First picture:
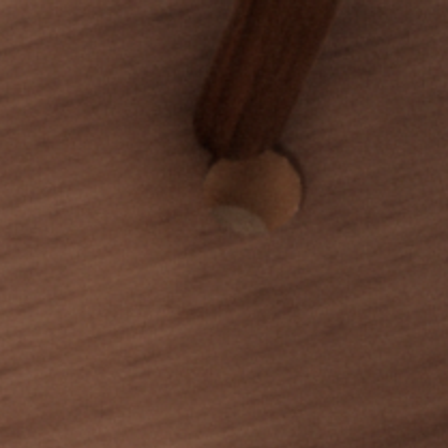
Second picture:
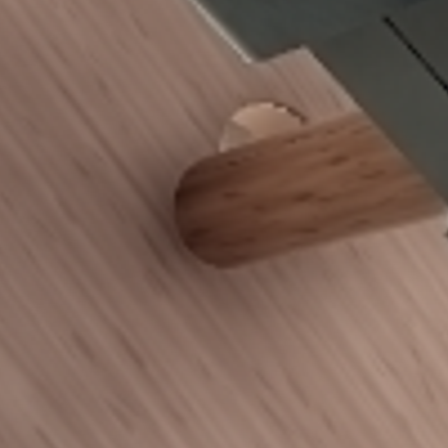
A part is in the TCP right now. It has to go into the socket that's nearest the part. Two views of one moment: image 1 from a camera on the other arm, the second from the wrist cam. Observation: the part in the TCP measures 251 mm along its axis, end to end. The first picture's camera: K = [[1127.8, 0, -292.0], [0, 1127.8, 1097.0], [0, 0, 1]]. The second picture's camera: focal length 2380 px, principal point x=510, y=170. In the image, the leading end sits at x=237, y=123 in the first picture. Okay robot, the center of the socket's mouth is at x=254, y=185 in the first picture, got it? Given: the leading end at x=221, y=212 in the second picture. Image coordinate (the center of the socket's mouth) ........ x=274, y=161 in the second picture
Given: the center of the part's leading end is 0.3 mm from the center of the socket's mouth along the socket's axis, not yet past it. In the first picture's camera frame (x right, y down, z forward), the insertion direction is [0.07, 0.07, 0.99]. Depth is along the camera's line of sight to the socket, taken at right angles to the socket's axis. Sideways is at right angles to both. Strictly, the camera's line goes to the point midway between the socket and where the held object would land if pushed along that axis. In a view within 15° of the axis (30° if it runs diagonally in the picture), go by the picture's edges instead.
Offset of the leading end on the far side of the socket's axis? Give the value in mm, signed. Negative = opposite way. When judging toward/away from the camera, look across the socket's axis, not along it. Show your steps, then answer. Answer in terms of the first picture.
The first picture: leading end at x=237, y=123, socket at x=254, y=185
The second picture: leading end at x=221, y=212, socket at x=274, y=161
Let g be the gap along the axis, d the offset away from the first picture's camera, and s the offset to the right in the first picture
s ≈ -5.4 mm
In the first picture it looks 5.1 mm out along the axis: 0.71 g + 0.71 d + 0.01 s = 5.1
In the second picture it looks -6.7 mm out along the axis: 0.56 g - 0.8 d + 0.22 s = -6.7
Solving: g = 0.2 mm, d = 7.0 mm
Answer: 7.0

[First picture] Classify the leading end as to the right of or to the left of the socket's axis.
Left

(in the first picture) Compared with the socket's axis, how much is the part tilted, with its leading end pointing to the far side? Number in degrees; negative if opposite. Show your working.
If it were straight, the part would be seen about 47° from end-on
It's seen about 48° from end-on
Its tail end leans 48 - 47 = 1° to the far side, so its leading end points to the near side
Answer: -1
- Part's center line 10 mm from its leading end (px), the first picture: x=269, y=45
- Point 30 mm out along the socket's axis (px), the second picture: x=441, y=109
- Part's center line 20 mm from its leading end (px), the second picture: x=325, y=183
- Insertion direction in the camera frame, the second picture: [-0.61, 0.16, 0.77]
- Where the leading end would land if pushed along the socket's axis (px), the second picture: x=220, y=212
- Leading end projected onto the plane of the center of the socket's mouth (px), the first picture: x=236, y=125

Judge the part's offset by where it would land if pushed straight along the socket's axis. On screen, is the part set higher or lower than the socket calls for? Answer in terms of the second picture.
lower

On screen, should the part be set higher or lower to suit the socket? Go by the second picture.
higher
